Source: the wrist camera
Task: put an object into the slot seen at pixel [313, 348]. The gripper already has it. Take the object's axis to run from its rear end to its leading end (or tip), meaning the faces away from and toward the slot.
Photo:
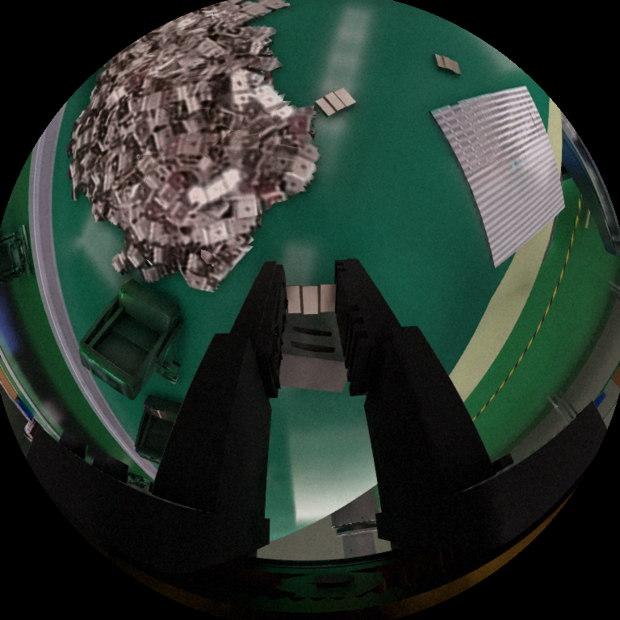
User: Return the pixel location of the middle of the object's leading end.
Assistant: (312, 311)
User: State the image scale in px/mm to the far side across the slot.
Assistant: 1.5
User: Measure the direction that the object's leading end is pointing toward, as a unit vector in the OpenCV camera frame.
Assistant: [0.03, 0.83, 0.55]
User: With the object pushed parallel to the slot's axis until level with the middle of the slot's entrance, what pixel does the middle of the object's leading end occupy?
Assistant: (302, 356)
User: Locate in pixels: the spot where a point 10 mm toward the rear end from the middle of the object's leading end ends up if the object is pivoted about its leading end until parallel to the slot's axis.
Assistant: (319, 283)
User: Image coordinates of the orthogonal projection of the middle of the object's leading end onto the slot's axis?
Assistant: (325, 305)
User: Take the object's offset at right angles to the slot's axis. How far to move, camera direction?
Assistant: 7 mm away from the camera.
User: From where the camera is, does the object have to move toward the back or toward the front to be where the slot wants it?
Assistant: back
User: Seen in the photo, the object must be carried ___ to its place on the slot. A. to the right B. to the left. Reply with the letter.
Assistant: A
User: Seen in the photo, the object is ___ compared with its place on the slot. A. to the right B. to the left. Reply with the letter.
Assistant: B
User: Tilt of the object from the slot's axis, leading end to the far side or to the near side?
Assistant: Far side
